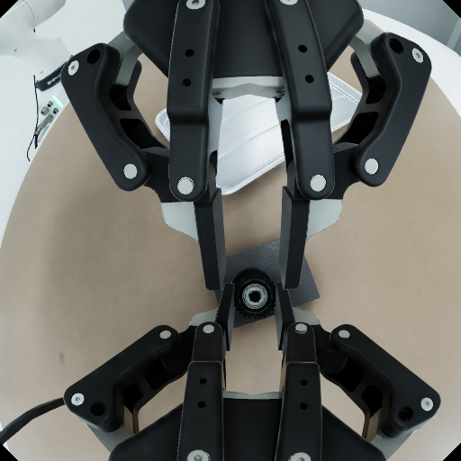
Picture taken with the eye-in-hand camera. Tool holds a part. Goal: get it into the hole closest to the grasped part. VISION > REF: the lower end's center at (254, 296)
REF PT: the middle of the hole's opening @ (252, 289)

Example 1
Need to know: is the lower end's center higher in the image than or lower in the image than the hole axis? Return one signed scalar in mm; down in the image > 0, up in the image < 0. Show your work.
Lower end at (254, 296), hole at (252, 289)
Gap along the axis ≈ 0.9 mm
Pushed straight in, it lands at (254, 296)
Its miss has a component of 7.9 px down in the image
Scale that way ≈ 1.48 px/mm
Offset = 7.9 / 1.48 = 5.3 mm
=> 5.3
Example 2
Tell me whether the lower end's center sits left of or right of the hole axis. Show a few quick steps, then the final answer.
Lower end at (254, 296), hole at (252, 289)
Gap along the axis ≈ 0.9 mm
Pushed straight in, it lands at (254, 296)
Its miss has a component of 2.8 px right
Scale that way ≈ 1.5 px/mm
Offset = 2.8 / 1.5 = 1.9 mm
=> right
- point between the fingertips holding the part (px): (255, 295)
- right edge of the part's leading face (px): (276, 296)
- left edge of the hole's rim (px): (229, 289)
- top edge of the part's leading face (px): (254, 275)
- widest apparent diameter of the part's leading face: 43 px
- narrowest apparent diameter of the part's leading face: 42 px
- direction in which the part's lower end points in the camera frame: [0.11, 0.33, 0.94]
